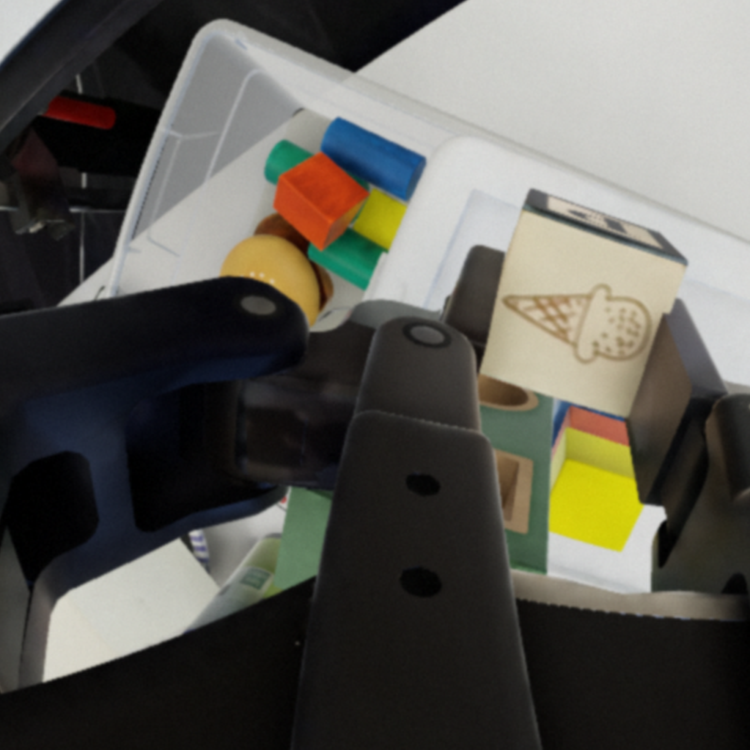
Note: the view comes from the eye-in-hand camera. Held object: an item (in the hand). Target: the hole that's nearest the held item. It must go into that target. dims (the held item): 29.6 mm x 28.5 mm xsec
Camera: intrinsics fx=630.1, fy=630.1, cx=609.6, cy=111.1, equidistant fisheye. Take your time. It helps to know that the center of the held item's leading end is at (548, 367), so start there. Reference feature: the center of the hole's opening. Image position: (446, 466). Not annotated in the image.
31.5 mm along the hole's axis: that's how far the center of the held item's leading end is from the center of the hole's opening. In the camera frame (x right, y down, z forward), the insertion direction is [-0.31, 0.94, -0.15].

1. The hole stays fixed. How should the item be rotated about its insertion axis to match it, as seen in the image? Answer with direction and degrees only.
clockwise 3 degrees
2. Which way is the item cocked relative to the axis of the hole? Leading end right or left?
left
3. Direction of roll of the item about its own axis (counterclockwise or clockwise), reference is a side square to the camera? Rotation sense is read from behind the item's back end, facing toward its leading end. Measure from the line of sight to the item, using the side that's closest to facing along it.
counterclockwise
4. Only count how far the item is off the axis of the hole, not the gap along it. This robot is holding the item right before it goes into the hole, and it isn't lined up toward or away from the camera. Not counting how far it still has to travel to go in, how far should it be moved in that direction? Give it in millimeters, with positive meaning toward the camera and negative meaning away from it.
-7.7 mm
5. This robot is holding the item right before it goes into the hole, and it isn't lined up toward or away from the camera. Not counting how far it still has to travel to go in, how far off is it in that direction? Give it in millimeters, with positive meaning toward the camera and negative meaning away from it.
+7.7 mm
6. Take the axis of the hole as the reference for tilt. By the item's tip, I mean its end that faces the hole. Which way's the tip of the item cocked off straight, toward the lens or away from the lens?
Away
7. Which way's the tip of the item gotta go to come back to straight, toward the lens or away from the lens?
Toward
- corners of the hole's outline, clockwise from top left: (395, 418), (520, 461), (511, 522), (356, 468)
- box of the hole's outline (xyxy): [356, 418, 520, 522]
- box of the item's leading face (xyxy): [466, 321, 627, 421]
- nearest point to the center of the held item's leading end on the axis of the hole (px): (486, 337)
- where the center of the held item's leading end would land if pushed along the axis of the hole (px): (503, 502)
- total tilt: 6°
